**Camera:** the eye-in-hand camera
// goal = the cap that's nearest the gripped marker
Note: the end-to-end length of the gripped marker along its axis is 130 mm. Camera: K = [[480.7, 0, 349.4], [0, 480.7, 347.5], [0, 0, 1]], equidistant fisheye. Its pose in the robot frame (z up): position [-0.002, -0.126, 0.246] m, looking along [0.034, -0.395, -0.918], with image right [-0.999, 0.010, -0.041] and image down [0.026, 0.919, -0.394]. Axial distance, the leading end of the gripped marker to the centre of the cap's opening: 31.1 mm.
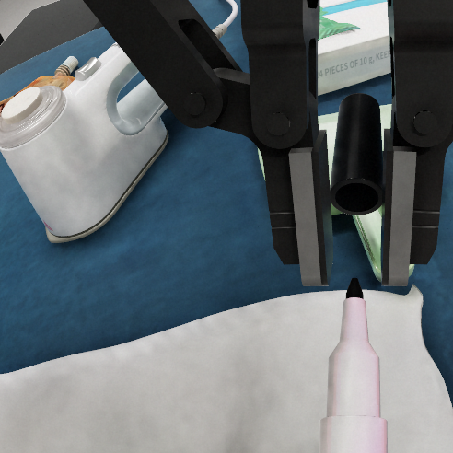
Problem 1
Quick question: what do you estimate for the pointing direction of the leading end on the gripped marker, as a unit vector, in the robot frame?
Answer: [-0.03, -0.99, 0.10]
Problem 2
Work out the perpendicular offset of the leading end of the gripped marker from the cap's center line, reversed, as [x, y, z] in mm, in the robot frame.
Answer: [0.3, 0.1, -5.2]
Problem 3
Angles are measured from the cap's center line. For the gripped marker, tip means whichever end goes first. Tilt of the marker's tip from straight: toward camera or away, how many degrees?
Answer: Toward, 7°
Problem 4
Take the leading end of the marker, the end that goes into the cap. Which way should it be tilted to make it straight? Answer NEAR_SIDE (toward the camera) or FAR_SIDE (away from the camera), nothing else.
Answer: FAR_SIDE
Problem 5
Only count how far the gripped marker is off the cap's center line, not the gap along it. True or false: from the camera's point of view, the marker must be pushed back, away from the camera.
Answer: True
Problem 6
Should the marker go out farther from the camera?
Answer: Yes
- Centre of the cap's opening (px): x=356, y=197
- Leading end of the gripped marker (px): x=354, y=279
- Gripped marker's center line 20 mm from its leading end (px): x=354, y=359
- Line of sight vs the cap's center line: 48°
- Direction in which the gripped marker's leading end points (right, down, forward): [0.01, -0.95, 0.30]
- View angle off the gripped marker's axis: 64°
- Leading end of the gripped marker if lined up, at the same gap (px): x=354, y=290
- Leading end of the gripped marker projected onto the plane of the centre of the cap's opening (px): x=357, y=185
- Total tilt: 7°
